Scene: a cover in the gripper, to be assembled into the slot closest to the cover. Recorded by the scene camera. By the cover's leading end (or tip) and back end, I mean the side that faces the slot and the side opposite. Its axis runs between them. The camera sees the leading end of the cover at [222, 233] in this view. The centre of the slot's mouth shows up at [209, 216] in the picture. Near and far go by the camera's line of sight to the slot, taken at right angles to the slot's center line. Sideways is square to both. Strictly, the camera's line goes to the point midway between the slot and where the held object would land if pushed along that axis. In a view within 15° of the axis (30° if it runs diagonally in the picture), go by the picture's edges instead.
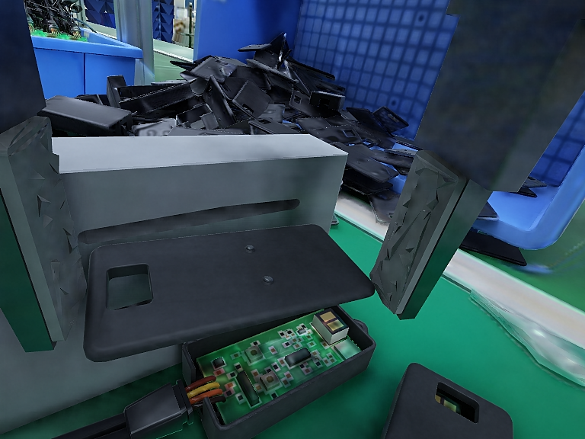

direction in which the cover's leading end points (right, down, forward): [-0.43, -0.51, 0.75]
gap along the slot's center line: 6.6 mm
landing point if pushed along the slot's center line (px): [213, 223]

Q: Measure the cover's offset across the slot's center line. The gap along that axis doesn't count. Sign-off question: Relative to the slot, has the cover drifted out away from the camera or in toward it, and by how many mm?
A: Out away from the camera, 3.1 mm

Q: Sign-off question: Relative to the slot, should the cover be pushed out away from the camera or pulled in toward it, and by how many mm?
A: In toward the camera, 3.1 mm

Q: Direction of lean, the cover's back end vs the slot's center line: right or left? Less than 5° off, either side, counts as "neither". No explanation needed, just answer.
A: left

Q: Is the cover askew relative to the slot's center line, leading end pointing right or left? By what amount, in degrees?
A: right, 8°

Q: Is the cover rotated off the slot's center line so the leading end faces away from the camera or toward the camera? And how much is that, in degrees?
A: away, 3°

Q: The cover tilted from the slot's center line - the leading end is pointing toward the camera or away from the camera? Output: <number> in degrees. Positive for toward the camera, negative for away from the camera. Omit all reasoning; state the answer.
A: -3
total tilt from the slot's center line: 8°
